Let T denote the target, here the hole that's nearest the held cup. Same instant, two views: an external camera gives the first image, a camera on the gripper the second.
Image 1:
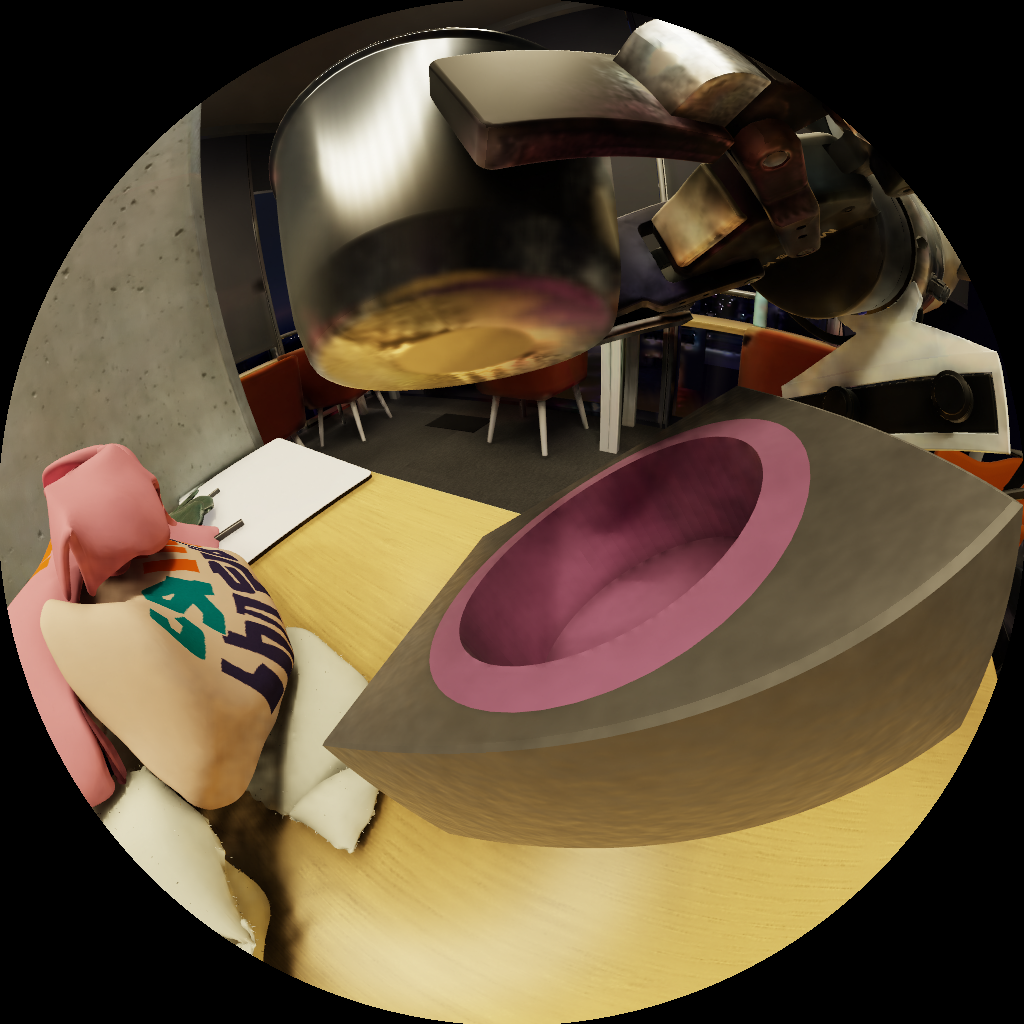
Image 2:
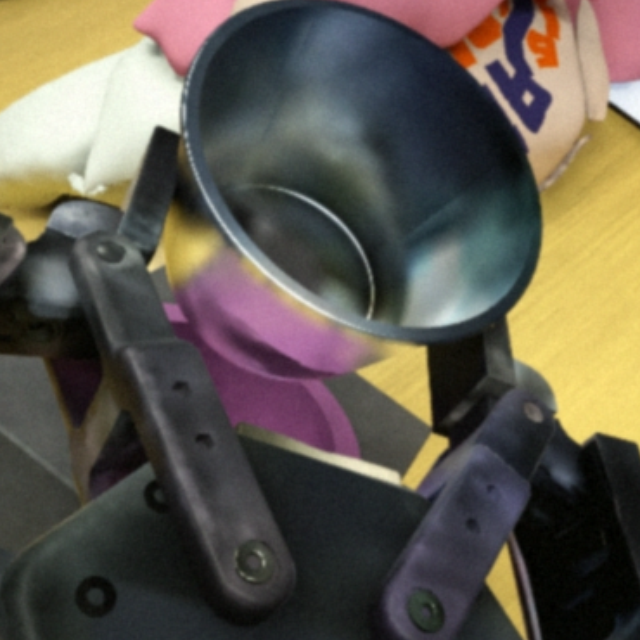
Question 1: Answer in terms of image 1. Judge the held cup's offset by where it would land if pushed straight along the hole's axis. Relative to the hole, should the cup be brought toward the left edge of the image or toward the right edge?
It should be brought toward the right edge.
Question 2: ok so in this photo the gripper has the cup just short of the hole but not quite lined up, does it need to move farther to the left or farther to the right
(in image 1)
farther to the right
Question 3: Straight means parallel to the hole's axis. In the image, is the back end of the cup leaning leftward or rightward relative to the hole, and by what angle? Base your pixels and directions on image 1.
Rightward, 27°
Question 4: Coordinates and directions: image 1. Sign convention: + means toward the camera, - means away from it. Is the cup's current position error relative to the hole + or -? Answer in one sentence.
The error is +.
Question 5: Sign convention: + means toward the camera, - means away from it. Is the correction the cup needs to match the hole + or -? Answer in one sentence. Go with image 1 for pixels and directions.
The correction is -.
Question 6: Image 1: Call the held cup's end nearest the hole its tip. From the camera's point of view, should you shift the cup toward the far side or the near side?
The far side
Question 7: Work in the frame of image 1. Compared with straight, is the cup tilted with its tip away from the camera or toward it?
It's tilted with its tip toward the camera.
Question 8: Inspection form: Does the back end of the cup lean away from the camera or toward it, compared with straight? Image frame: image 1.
The back end leans 5° away from the camera.
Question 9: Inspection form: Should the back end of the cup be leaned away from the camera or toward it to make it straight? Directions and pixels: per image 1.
The back end should be leaned 5° toward the camera.
